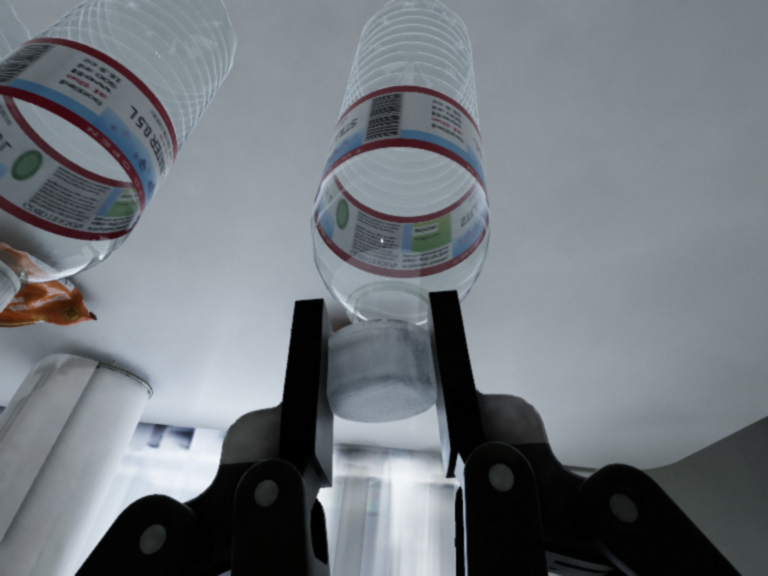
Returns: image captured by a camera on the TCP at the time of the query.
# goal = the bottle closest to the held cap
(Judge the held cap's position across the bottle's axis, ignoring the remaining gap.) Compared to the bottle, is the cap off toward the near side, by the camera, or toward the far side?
Toward the near side, 13 mm.
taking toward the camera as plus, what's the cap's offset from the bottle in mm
+13 mm
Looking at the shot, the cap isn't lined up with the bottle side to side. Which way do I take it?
Right
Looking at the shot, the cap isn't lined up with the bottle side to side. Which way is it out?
Left
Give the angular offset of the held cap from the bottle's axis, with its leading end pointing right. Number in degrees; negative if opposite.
-8
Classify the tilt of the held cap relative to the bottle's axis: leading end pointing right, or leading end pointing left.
Left
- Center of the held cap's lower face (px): (378, 350)
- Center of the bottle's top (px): (393, 314)
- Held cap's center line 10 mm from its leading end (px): (381, 385)
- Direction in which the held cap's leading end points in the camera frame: [-0.07, -0.78, 0.62]
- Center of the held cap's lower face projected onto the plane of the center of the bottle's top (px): (385, 287)
